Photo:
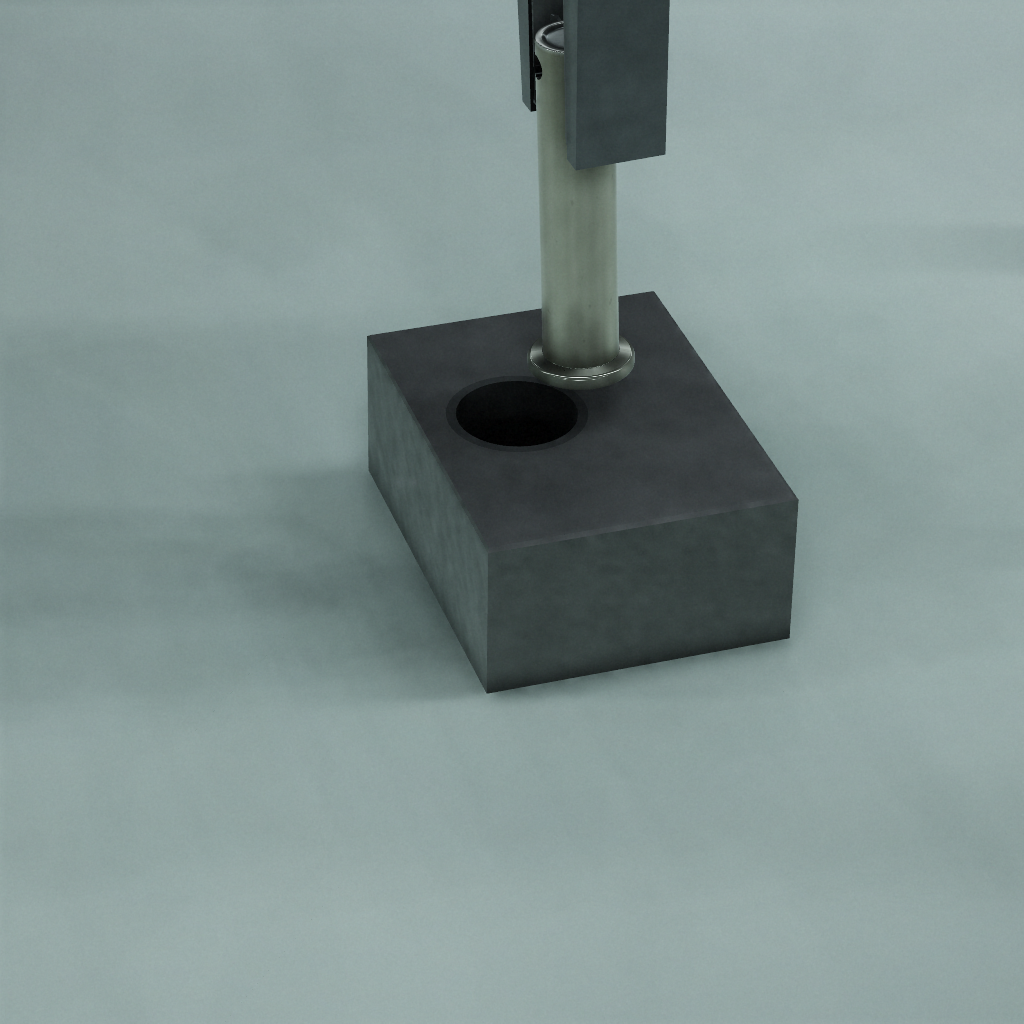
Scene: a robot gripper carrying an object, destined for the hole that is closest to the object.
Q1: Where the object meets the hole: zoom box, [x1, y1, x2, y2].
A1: [430, 100, 900, 570]
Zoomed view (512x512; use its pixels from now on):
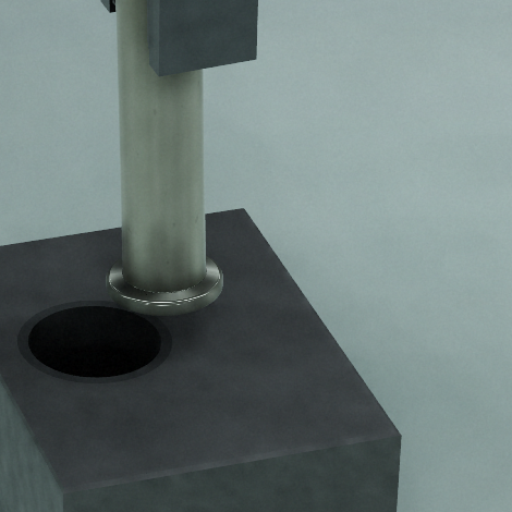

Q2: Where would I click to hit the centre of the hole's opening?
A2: (94, 341)

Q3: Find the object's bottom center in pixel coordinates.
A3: (164, 288)

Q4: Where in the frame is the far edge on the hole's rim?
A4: (96, 306)

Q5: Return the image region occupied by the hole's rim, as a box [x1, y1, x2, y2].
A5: [28, 306, 161, 377]

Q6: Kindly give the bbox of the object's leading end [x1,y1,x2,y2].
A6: [106, 259, 223, 317]

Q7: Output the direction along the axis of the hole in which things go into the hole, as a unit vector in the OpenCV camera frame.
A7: [-0.01, 0.83, 0.56]

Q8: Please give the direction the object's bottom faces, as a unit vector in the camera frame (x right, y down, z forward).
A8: [0.03, 0.85, 0.53]

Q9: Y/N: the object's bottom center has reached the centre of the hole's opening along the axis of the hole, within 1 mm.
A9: no

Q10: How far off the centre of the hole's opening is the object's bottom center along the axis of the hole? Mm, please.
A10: 8.3 mm

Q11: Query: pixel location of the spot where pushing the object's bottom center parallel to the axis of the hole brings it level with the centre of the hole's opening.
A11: (163, 331)

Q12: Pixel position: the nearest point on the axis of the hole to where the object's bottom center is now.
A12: (95, 297)

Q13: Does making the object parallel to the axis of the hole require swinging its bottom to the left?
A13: yes

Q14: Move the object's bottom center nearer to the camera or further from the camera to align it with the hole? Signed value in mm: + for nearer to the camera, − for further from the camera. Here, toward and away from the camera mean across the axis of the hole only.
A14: 3.4

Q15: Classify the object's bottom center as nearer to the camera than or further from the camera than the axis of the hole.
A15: further

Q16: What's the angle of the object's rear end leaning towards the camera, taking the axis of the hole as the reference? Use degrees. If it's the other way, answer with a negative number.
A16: -2
